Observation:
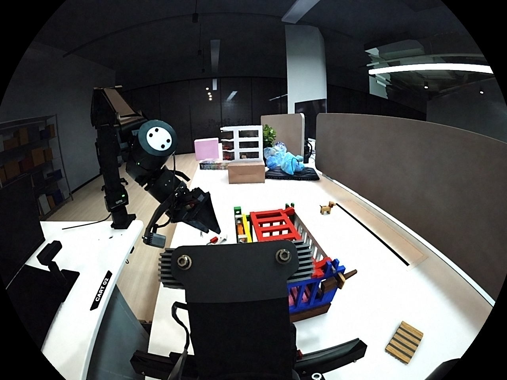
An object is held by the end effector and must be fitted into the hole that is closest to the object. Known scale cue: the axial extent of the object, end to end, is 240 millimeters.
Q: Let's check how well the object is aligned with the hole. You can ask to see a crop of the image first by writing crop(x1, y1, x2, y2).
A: crop(200, 180, 300, 280)
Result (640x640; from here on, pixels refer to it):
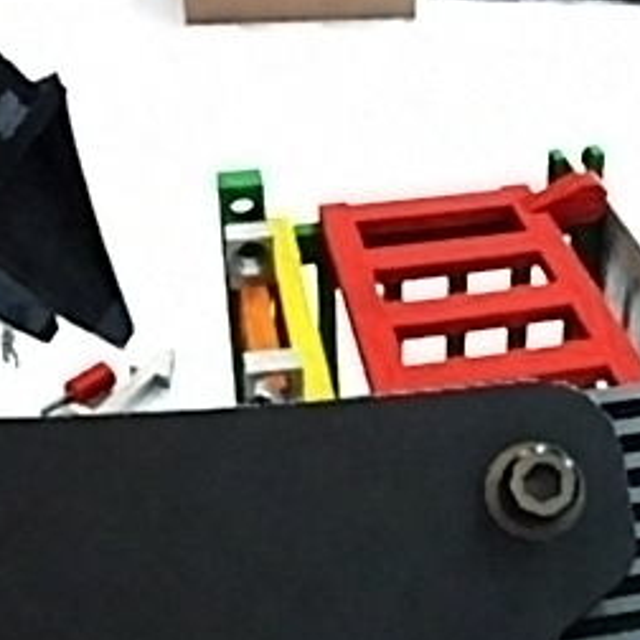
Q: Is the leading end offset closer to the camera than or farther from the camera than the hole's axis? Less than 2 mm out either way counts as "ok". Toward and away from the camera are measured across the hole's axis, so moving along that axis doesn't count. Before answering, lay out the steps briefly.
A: Leading end at [260, 387], hole at [276, 391]
Gap along the axis ≈ 3.7 mm
Pushed straight in, it lands at [259, 378]
Its miss has a component of 16.4 px closer to the camera
Scale that way ≈ 3.26 px/mm
Offset = 16.4 / 3.26 = 5.0 mm
Final answer: closer
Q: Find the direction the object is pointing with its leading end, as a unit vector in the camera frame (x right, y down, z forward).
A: [-0.08, -0.45, 0.89]
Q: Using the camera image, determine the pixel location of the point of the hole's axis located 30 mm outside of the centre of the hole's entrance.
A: [291, 471]
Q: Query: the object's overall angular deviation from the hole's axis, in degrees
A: 7
